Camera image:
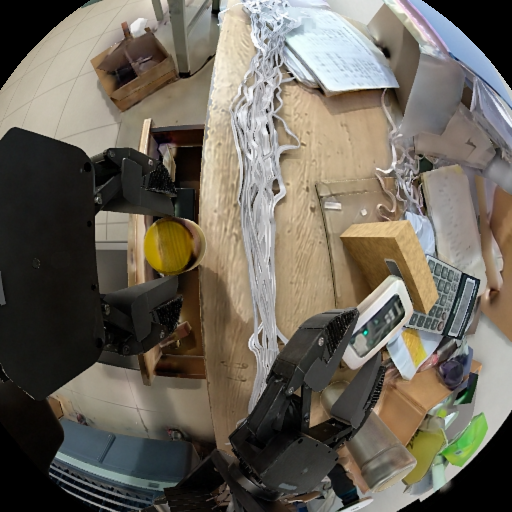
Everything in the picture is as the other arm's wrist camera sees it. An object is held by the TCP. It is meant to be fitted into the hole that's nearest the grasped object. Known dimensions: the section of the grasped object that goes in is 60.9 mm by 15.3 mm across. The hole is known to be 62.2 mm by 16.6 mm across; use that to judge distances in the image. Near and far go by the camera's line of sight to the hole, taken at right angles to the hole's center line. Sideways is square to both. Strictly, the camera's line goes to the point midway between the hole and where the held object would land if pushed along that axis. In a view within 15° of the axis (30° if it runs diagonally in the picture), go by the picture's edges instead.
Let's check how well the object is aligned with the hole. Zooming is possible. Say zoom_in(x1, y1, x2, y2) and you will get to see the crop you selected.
zoom_in(280, 210, 440, 370)
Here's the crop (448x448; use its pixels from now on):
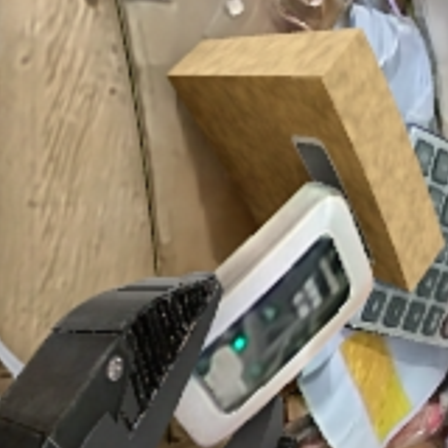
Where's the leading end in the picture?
(350, 231)
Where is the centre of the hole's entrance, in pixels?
(337, 203)
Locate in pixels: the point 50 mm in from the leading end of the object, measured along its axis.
(263, 320)
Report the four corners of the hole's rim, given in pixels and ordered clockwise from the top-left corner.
(293, 141), (323, 145), (373, 261), (346, 251)
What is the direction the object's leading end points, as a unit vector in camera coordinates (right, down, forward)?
[0.78, -0.62, 0.00]
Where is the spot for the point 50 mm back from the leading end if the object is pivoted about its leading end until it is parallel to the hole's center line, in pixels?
(268, 324)
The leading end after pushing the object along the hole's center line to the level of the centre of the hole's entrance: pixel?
(355, 224)
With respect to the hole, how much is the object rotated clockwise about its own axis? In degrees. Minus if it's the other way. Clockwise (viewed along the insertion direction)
2
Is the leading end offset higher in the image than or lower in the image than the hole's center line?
lower
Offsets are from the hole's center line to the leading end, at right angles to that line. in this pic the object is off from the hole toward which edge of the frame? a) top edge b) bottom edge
b
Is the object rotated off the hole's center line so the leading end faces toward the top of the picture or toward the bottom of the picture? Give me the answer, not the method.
down
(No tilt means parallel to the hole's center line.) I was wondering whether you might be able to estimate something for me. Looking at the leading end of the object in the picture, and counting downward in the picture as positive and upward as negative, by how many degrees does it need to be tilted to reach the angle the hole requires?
-3°
